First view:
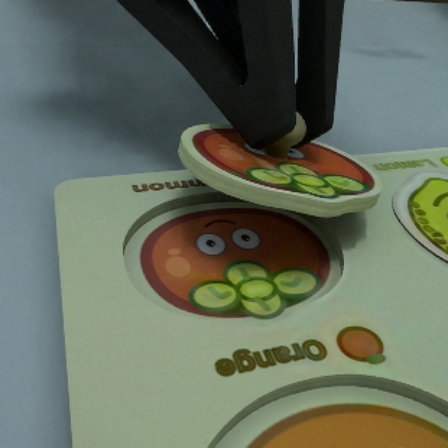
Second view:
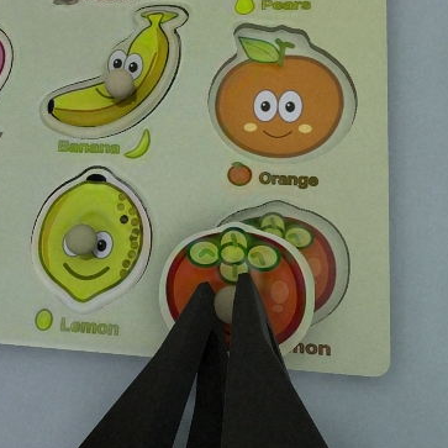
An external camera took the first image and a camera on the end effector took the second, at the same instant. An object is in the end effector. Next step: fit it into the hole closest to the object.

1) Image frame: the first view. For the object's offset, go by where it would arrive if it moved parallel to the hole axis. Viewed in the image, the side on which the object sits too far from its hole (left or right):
Right
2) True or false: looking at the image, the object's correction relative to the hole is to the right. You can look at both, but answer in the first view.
False
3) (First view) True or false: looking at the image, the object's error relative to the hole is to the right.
True
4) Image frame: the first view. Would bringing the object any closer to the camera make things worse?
No
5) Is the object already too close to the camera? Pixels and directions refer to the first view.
No
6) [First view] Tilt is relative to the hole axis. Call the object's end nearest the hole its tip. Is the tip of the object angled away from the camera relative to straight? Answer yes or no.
no
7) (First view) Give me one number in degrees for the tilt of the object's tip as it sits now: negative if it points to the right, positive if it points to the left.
+7°
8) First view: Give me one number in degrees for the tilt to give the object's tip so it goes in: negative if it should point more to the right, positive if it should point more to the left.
-7°
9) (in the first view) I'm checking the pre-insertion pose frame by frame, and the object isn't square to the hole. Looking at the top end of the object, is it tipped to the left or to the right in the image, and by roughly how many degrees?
To the right, about 7°
